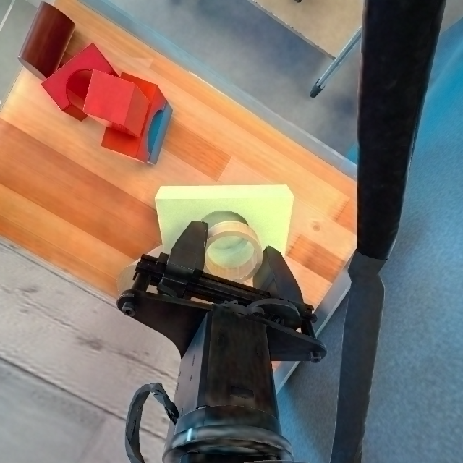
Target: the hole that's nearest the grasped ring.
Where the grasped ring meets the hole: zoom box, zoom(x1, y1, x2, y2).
zoom(190, 160, 300, 270)
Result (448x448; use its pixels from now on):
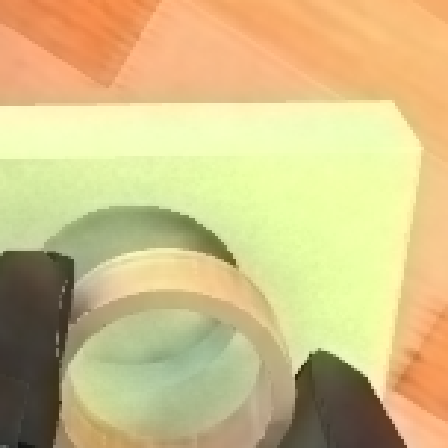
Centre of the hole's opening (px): (134, 303)
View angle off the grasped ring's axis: 30 degrees
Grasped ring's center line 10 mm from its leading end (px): (165, 387)

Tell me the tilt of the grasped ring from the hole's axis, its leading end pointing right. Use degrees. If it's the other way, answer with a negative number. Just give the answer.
1
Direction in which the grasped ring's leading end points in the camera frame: [-0.03, -0.44, 0.90]

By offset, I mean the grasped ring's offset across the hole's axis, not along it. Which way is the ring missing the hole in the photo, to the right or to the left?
It's missing it to the right.

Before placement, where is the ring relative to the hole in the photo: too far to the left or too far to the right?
It's too far to the right.
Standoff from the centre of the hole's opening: 20.4 mm
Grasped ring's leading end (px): (164, 356)

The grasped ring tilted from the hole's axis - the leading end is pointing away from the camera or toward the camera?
Away

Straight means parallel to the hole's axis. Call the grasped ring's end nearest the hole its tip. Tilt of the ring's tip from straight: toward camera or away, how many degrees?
Away, 6°

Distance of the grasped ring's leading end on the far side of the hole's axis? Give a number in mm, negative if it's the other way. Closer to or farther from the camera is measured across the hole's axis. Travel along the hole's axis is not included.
-2.0
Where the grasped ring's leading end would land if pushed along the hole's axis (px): (158, 293)
